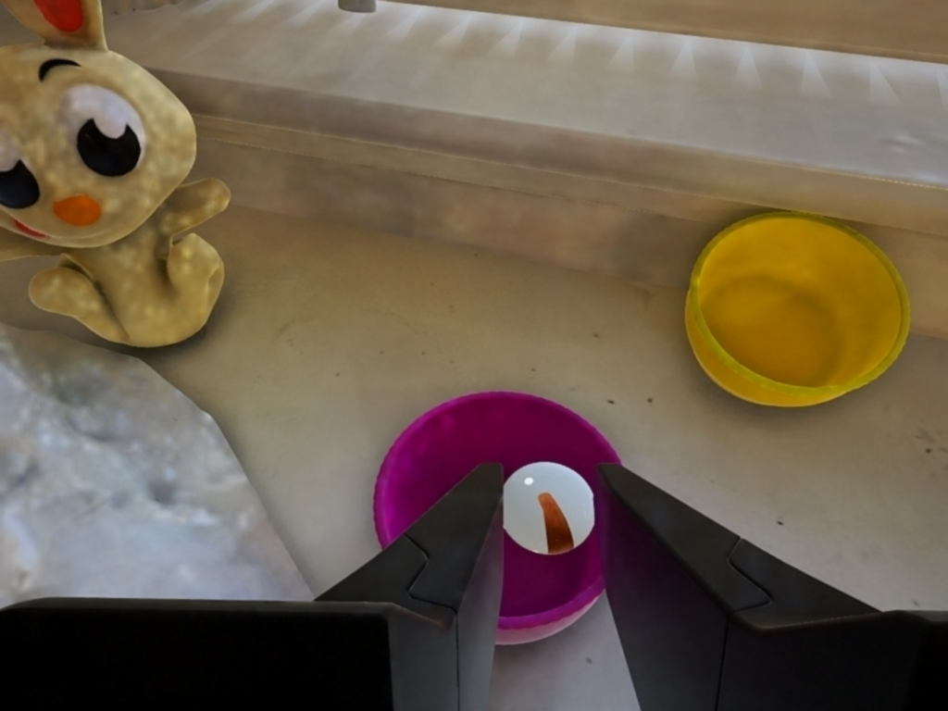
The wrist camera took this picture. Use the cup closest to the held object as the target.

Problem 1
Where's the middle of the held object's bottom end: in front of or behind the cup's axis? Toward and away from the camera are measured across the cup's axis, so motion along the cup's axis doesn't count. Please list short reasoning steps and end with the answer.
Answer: Lower end at [546, 513], cup at [503, 491]
Gap along the axis ≈ 17.2 mm
Pushed straight in, it lands at [538, 552]
Its miss has a component of 53.7 px toward the viewer
Scale that way ≈ 4.22 px/mm
Offset = 53.7 / 4.22 = 12.7 mm
So: In front

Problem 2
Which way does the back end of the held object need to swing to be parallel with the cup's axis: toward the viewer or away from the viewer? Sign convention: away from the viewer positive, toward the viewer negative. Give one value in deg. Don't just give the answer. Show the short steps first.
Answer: Lower end at [546, 513]
10 mm back along its center line: [549, 487]
If it were straight, that would be at [551, 487]
The difference has a component of 0.4 px toward the viewer
At about 4.99 px/mm, that's 0.4 / 4.99 = 0.1 mm
Its back end leans asin(0.1 / 10) = 1° that way, so its lower end points away from the viewer
So: +1

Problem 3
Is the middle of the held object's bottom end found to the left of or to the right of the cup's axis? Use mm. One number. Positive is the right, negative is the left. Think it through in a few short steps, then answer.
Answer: Lower end at [546, 513], cup at [503, 491]
Gap along the axis ≈ 17.2 mm
Pushed straight in, it lands at [538, 552]
Its miss has a component of 42.7 px to the right
Scale that way ≈ 4.6 px/mm
Offset = 42.7 / 4.6 = 9.3 mm
So: +9.3

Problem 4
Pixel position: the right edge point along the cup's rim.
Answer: [625, 511]

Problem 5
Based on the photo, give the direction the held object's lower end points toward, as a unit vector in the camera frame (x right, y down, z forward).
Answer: [0.03, 0.66, 0.75]

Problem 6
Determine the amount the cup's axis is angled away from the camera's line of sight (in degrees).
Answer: 29
